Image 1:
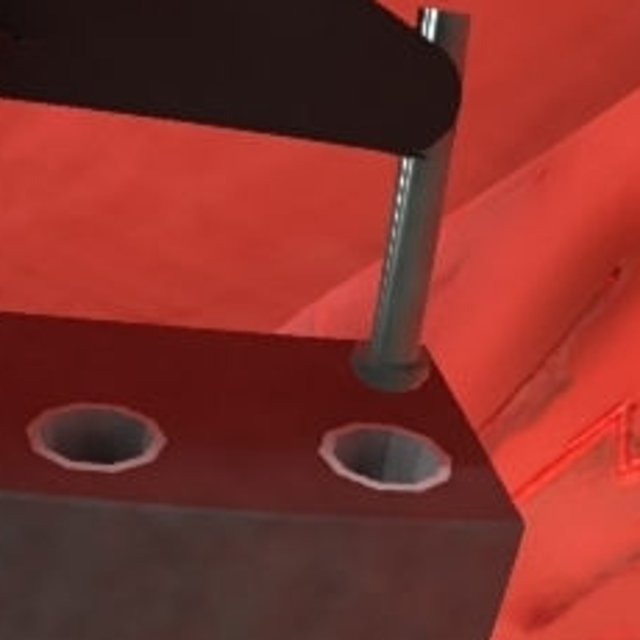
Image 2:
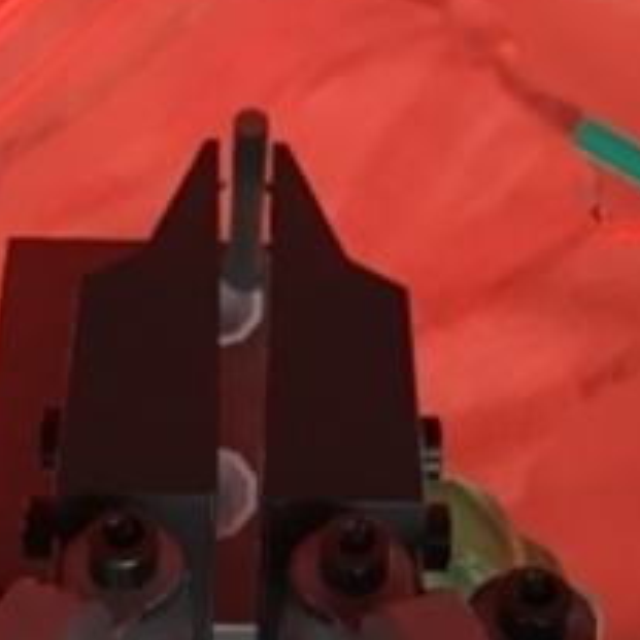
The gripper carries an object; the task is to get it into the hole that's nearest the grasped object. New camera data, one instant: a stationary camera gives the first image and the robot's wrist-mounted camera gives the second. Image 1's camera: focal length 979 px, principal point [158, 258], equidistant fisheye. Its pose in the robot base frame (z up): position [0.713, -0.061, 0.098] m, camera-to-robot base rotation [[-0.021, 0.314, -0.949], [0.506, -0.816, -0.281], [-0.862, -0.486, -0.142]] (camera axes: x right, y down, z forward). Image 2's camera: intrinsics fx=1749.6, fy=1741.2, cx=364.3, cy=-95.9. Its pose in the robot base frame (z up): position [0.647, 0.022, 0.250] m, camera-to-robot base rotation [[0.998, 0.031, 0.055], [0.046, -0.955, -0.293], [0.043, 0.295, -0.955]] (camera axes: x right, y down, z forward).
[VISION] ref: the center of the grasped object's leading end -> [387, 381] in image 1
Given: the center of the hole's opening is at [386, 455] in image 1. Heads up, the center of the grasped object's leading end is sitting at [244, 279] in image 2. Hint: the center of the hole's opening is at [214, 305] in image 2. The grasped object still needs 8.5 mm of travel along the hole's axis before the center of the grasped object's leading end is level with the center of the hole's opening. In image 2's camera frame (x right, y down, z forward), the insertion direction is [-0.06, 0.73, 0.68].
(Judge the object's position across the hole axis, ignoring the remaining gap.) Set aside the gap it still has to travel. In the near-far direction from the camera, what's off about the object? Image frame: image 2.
It's too near the camera.
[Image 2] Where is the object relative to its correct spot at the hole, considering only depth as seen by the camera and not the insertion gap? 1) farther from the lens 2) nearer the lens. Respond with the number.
2
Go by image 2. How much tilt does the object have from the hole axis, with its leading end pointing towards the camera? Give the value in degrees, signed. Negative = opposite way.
-0.1
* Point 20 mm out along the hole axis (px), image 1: [427, 230]
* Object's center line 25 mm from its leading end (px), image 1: [438, 61]
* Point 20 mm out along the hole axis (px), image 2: [214, 204]
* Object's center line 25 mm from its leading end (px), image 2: [249, 144]
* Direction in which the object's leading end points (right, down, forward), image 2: [-0.07, 0.73, 0.68]
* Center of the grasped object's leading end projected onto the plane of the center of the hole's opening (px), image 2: [243, 320]
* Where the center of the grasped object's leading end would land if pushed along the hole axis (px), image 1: [369, 475]
